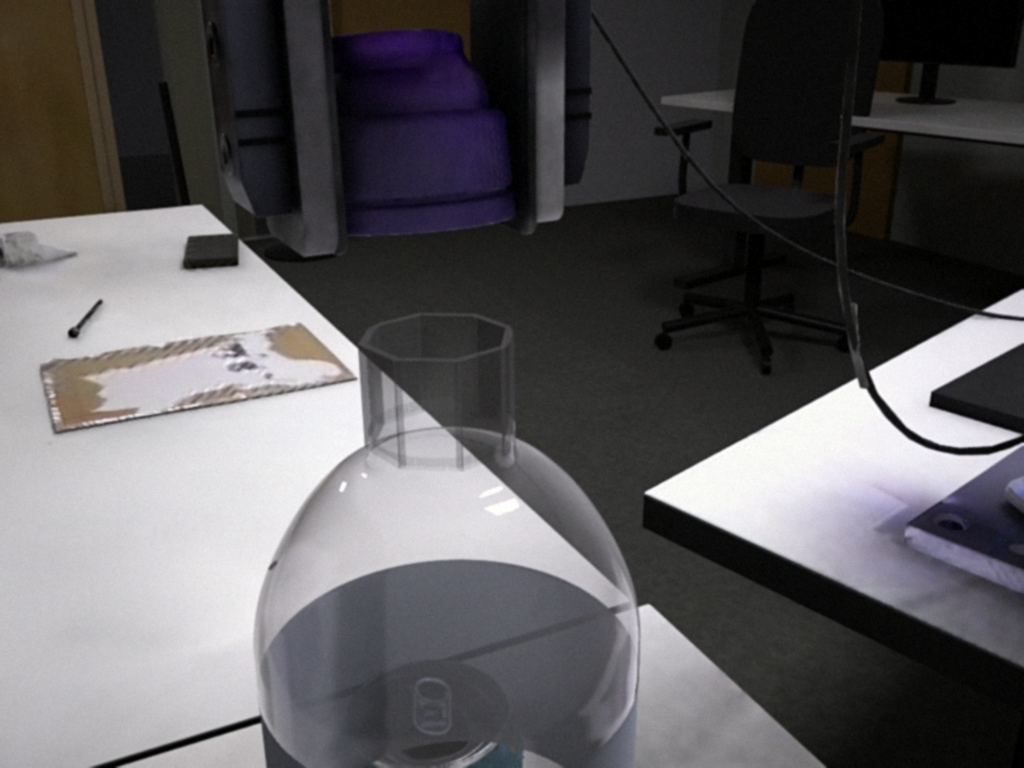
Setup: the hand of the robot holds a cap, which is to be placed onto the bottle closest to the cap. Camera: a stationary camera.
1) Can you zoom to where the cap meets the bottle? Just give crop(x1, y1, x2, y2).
crop(150, 0, 630, 480)
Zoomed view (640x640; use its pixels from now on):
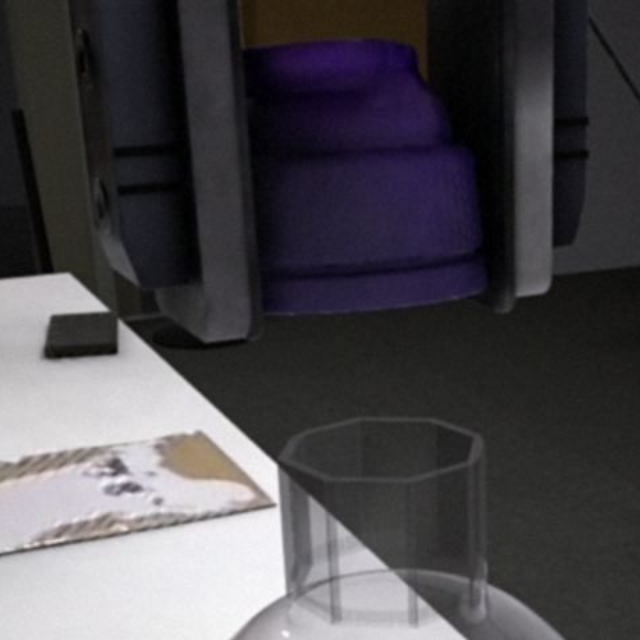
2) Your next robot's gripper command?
Tilt the cap's rear end 3.0° right and 6.9° closer to the camera, pivoting on its lower end. Move the cap 2.8 mm right and 1.5 mm farther from the camera. Then push it straight on.
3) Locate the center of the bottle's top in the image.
[382, 446]
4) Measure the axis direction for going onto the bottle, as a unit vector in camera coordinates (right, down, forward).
[0.01, 0.93, 0.37]
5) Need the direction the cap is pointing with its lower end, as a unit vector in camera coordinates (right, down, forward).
[0.07, 0.96, 0.26]
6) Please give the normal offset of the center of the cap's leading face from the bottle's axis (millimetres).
3.1 mm
